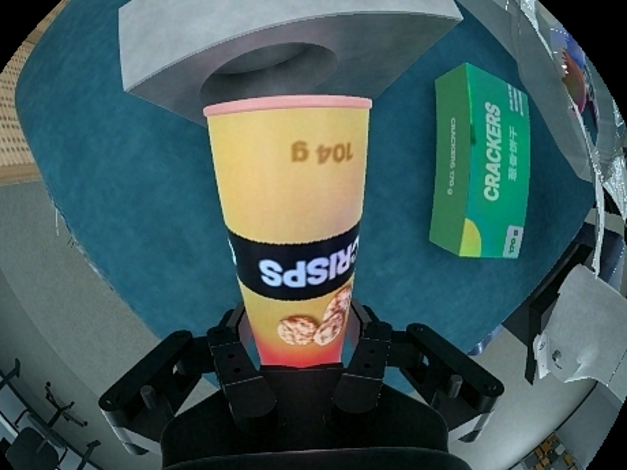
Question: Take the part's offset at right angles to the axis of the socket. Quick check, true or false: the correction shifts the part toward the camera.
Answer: False
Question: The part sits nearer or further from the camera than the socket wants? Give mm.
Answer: Nearer, 20 mm.
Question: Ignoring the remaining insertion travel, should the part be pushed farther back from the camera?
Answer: Yes.
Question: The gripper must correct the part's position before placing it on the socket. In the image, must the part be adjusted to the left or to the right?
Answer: To the left
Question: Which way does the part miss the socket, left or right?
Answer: right
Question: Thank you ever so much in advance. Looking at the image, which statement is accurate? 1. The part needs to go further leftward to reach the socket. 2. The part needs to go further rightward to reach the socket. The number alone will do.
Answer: 1
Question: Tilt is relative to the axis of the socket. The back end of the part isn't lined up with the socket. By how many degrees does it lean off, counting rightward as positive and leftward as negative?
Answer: -13°
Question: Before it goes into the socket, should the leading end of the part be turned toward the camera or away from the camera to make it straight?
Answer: away
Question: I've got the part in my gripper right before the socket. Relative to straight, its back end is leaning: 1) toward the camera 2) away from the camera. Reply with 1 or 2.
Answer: 2
